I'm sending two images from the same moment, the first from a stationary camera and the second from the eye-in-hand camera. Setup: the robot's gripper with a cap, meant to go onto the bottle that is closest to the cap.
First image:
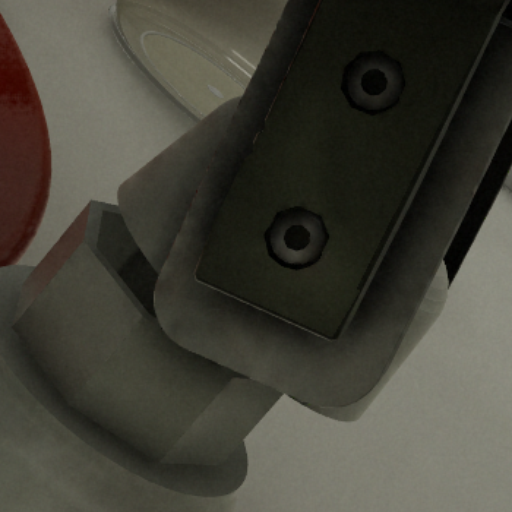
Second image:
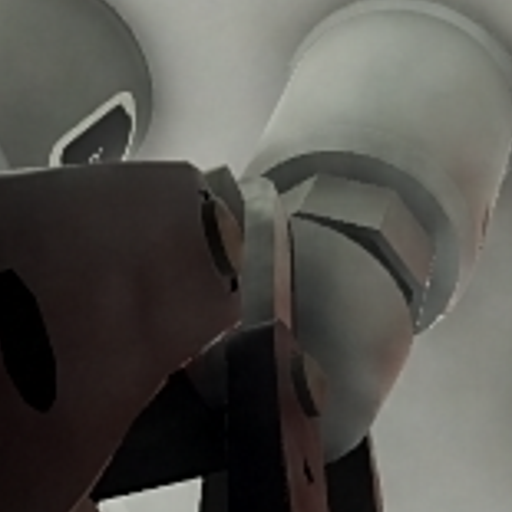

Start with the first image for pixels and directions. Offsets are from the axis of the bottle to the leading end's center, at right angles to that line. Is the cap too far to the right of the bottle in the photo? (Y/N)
Y
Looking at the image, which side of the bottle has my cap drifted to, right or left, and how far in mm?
Right, 4.3 mm
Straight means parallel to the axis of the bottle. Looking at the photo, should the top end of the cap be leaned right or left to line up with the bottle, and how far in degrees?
Left, 4°
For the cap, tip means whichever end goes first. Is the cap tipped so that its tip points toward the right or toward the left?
Its tip points toward the left.
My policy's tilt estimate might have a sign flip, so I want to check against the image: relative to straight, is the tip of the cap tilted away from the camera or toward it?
The tip is tilted toward the camera.
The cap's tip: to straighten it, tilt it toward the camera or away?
Away, by 4°.
